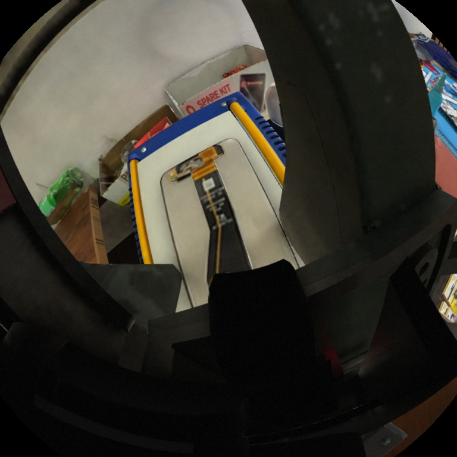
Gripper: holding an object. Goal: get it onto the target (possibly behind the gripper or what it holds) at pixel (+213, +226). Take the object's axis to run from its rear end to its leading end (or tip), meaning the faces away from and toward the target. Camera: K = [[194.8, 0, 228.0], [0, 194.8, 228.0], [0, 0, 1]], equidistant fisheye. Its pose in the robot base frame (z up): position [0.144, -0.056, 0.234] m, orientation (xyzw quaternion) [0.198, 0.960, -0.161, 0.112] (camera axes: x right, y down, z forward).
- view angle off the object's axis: 20°
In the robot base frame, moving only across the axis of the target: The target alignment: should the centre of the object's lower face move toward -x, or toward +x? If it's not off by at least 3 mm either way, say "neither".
+x
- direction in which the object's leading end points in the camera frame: [0.29, 0.26, 0.92]
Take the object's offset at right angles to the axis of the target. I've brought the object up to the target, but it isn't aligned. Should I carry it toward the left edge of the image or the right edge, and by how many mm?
The left edge, 11.5 mm
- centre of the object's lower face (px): [226, 245]
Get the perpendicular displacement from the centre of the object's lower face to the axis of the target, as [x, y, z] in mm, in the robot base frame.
[5.2, -18.6, 0.0]
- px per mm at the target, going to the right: 1.3
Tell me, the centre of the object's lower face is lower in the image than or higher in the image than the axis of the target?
lower
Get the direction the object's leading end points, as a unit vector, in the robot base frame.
[-0.01, 0.00, -1.00]
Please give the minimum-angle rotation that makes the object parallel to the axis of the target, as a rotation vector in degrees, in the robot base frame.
[0, -1, 0]
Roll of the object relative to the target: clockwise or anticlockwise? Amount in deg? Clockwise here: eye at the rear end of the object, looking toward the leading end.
1° clockwise
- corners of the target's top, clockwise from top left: [135, 161], [232, 107], [353, 335], [192, 385]
